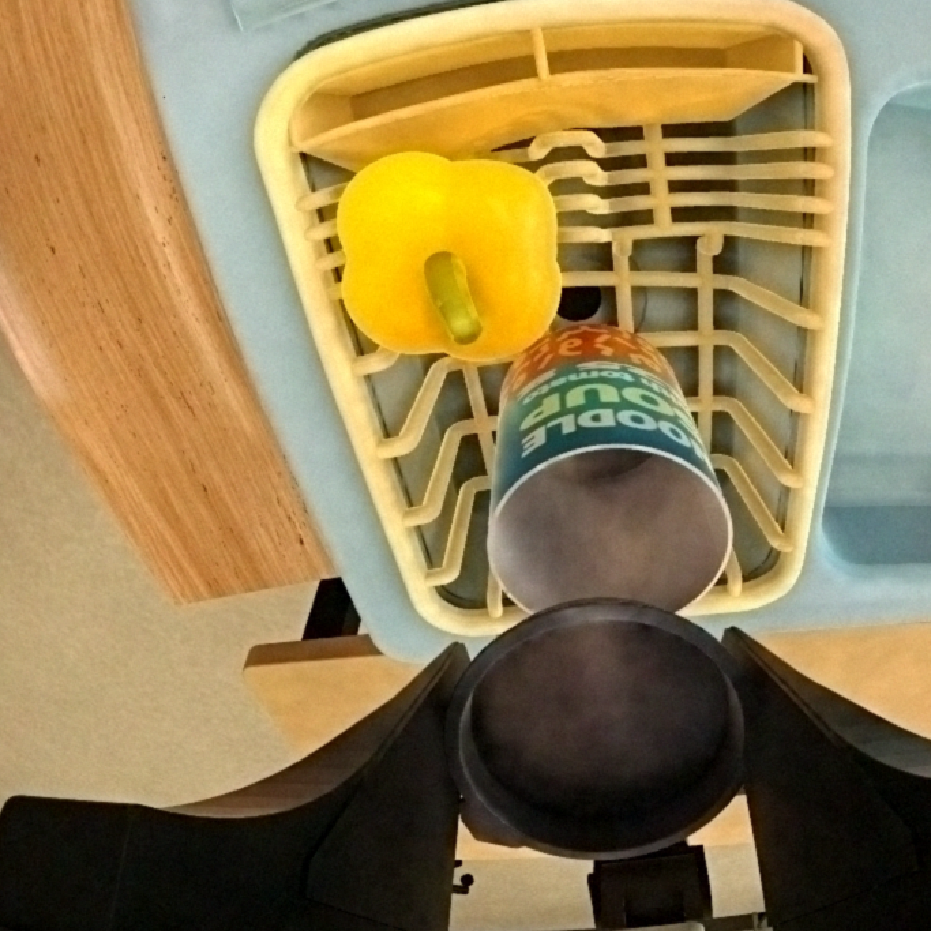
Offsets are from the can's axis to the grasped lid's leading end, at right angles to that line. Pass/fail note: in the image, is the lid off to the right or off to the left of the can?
Off to the left
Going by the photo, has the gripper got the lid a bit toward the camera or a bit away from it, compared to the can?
A bit away from the camera, 12.7 mm.
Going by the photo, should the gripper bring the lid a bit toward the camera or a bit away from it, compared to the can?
A bit toward the camera, 12.7 mm.
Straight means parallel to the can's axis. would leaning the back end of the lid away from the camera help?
yes
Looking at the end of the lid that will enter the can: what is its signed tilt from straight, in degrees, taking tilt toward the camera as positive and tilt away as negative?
-21.9°
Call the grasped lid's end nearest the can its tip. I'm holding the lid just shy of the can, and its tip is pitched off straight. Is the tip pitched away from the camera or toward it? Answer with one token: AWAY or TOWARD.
AWAY
